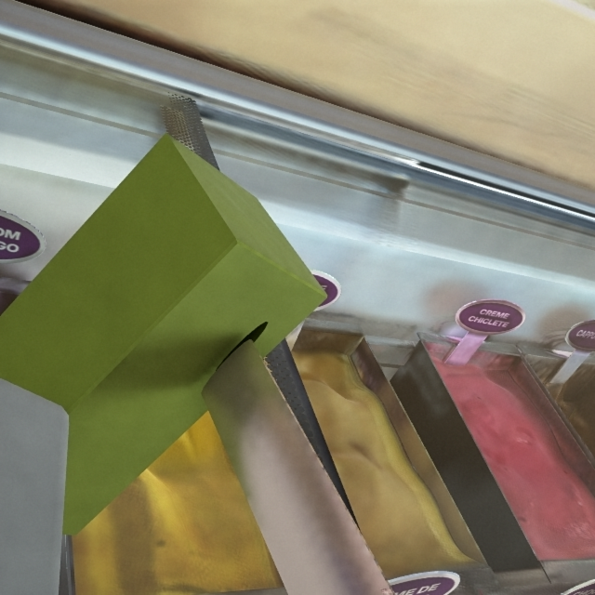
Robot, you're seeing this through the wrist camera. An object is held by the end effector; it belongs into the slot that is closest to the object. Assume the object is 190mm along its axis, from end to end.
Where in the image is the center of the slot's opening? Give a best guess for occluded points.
[240, 348]
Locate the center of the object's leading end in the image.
[226, 366]
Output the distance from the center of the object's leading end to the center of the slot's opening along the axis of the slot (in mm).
2
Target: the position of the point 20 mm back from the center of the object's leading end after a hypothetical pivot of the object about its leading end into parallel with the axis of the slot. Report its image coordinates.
[267, 442]
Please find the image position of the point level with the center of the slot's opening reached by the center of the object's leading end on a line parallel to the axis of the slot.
[221, 358]
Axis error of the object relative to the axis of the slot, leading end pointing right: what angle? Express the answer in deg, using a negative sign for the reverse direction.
1.4
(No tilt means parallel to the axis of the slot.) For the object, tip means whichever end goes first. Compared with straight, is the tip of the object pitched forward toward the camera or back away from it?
The tip is pitched back away from the camera.
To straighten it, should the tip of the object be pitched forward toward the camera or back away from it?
The tip should be pitched forward toward the camera.
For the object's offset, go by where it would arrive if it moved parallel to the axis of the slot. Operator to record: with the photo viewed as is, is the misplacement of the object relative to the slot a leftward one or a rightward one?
Leftward
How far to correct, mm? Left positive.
-5 mm
